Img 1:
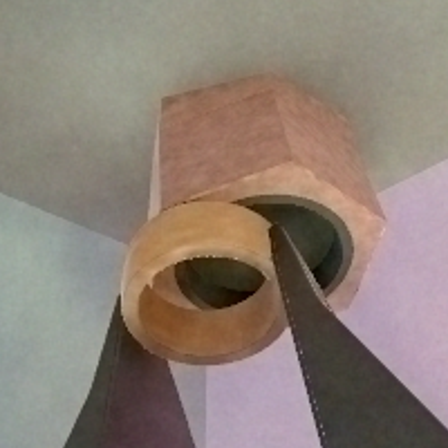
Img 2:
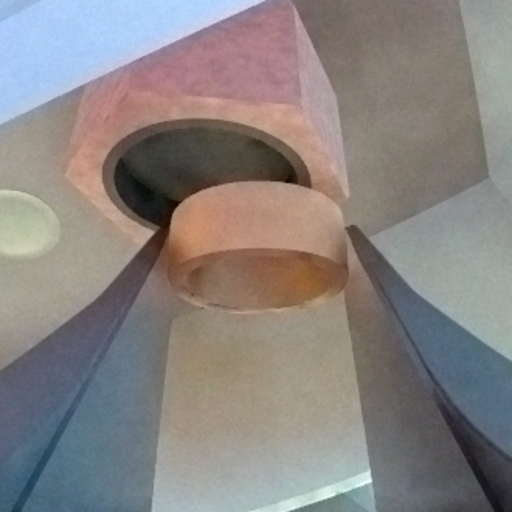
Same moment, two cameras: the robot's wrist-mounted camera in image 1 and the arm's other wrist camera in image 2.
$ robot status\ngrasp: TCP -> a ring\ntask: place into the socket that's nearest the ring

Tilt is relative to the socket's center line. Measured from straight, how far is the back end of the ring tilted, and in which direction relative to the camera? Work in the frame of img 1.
4°, toward the camera
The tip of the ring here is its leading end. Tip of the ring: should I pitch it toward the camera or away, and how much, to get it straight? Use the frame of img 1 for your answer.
Toward, 4°
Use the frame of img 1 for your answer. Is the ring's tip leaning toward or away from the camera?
It's leaning away from the camera.
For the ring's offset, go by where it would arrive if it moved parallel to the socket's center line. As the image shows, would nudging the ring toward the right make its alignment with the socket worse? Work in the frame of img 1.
No
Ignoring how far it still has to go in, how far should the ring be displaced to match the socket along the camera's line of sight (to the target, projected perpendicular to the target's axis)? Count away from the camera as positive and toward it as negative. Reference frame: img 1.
+5.7 mm
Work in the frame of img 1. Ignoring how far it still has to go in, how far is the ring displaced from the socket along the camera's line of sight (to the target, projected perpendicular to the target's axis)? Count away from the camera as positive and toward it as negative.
-5.7 mm
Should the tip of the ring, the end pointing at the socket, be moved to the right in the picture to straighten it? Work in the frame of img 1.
No
